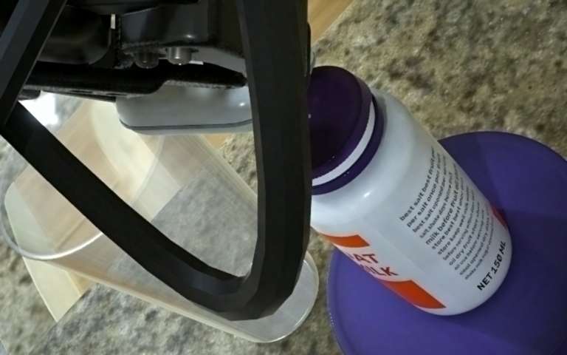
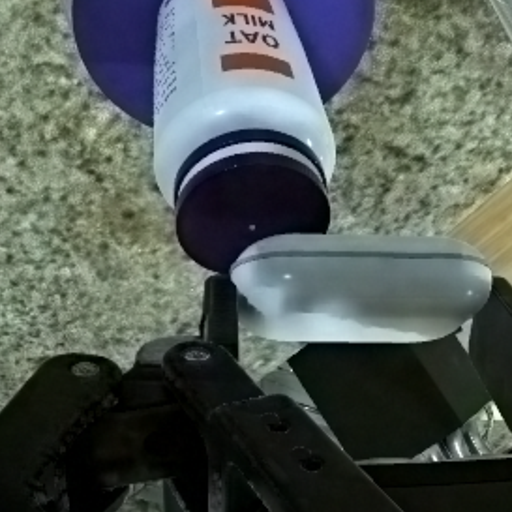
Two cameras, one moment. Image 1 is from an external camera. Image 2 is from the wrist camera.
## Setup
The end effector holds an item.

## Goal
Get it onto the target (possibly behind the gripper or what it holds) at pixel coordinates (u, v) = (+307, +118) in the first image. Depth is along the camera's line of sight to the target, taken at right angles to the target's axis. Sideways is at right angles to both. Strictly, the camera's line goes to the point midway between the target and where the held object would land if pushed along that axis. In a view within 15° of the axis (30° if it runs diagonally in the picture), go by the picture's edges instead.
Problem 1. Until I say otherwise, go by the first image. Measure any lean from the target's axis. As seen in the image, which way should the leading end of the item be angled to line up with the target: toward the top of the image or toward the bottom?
top
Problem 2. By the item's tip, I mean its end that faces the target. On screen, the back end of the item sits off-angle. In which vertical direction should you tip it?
Down
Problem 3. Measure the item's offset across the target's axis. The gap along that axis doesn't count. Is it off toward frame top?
No
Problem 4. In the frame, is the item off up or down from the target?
down
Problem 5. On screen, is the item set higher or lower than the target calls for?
lower
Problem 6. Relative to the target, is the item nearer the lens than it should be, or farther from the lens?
Farther
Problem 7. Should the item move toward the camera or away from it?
toward
